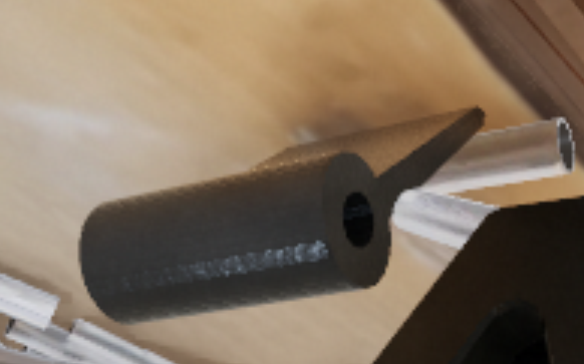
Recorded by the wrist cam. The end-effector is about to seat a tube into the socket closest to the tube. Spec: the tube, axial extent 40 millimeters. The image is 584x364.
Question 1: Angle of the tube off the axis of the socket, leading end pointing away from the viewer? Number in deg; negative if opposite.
21

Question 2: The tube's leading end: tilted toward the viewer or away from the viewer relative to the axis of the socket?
Away

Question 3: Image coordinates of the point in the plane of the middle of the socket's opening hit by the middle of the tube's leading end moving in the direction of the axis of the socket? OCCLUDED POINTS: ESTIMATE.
(356, 218)

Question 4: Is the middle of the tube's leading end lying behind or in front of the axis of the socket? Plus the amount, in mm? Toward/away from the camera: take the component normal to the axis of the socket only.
In front, 0.5 mm

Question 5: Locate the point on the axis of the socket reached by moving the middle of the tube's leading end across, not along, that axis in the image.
(412, 210)

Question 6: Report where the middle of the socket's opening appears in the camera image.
(358, 219)

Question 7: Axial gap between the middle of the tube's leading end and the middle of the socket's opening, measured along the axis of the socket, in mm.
7.7 mm

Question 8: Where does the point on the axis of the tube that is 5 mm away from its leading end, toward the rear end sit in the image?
(438, 217)

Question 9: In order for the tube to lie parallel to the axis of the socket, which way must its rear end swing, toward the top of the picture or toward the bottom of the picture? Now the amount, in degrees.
Up, 19 deg

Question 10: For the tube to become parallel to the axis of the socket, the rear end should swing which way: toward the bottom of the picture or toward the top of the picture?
Up
